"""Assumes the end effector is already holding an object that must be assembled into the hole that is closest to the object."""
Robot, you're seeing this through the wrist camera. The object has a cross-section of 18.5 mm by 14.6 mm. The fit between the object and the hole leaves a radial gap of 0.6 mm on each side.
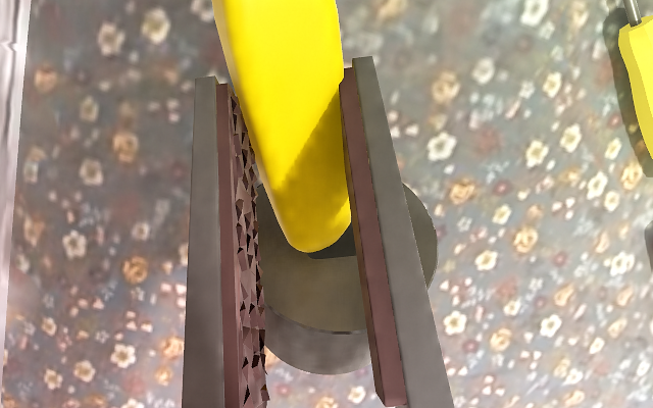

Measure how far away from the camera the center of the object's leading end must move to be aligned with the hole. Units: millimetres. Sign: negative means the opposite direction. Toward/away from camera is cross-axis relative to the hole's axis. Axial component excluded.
6
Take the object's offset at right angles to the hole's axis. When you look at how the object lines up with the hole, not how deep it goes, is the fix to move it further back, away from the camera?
Yes
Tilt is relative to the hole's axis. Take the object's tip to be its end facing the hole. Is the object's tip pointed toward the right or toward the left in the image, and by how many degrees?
Toward the right, 9.5°
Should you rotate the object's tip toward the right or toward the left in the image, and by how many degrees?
Toward the left, 9.5°
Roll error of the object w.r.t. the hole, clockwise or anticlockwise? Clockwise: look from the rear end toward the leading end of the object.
anticlockwise
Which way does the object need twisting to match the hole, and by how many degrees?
Clockwise, 16.3°
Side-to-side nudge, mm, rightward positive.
6 mm
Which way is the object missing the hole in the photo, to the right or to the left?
It's missing it to the left.
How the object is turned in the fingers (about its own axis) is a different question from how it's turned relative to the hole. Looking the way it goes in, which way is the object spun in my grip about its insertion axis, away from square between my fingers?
Counterclockwise
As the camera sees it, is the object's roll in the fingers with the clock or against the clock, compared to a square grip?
against the clock
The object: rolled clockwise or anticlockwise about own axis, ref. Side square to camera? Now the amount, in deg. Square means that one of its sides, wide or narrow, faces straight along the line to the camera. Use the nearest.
anticlockwise, 15.3°
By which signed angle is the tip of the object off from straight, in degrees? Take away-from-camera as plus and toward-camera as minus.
-2.3°
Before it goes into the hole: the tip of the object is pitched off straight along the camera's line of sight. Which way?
Toward the lens
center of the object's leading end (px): x=316, y=234
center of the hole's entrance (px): x=338, y=232
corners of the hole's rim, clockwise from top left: x=300, y=213, x=365, y=207, x=377, y=253, x=307, y=260
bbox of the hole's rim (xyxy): [300, 207, 377, 260]
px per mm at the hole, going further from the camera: 2.9
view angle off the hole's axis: 32.2°
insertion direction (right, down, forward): [-0.07, 0.58, 0.81]
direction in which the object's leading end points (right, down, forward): [0.09, 0.63, 0.77]
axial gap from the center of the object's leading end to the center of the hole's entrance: 7 mm
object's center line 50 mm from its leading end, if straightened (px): x=331, y=80
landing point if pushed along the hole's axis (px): x=315, y=247
